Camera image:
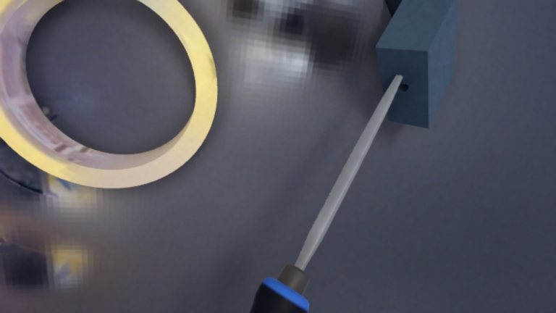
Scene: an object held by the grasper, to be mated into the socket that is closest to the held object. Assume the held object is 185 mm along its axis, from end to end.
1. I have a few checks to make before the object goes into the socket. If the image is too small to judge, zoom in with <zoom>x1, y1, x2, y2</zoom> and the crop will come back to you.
<zoom>340, 10, 460, 130</zoom>
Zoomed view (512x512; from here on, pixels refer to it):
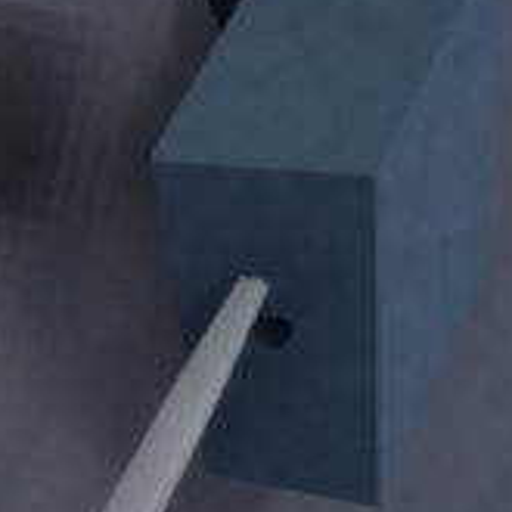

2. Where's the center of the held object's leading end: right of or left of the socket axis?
Left

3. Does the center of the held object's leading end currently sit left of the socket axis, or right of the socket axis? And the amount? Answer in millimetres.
Left, 4.0 mm

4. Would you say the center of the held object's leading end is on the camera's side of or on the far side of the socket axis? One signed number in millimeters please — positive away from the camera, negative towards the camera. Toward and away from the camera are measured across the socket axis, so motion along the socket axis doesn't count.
-11.3

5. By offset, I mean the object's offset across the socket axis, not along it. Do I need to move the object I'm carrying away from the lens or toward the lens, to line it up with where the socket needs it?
I need to move it away from the lens.

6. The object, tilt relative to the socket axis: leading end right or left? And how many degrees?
0°

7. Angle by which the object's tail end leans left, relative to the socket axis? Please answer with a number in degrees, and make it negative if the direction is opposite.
0

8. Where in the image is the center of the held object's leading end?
(251, 286)

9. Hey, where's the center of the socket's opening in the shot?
(270, 332)

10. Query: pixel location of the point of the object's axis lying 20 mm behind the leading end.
(175, 432)

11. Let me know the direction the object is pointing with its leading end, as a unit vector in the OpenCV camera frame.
[0.50, -0.80, 0.32]

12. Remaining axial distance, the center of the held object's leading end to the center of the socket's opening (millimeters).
4.9 mm

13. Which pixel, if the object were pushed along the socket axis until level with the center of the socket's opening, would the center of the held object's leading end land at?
(268, 253)

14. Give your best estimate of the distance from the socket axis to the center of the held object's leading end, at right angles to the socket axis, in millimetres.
12.0 mm
